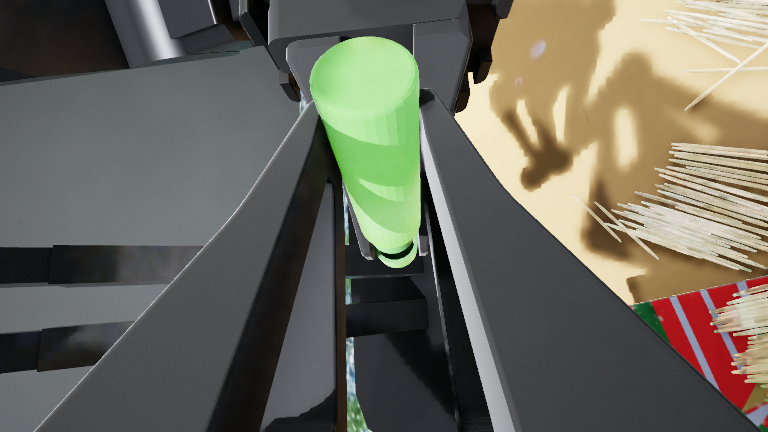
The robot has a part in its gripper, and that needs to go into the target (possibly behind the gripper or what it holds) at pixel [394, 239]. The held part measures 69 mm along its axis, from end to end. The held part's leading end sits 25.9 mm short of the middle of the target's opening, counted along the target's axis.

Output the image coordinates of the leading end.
(392, 233)
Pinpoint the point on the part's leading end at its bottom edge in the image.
(392, 253)
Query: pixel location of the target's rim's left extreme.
(374, 240)
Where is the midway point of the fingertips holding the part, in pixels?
(374, 116)
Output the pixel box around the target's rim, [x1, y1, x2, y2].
[375, 220, 414, 259]
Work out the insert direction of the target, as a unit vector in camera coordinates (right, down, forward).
[0.07, 0.22, 0.97]
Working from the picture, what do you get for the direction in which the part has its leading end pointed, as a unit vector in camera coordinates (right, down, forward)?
[0.09, 0.44, 0.89]
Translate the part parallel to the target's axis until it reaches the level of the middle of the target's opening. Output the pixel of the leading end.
(395, 244)
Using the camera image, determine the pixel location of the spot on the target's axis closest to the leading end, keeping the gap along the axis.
(391, 227)
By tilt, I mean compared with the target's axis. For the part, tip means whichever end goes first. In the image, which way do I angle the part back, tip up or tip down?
Tip up
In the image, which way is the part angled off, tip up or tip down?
Tip down
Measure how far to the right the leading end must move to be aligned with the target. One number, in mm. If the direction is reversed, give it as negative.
0
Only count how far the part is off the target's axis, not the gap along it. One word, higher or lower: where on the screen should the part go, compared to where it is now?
higher
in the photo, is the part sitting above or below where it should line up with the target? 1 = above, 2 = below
2
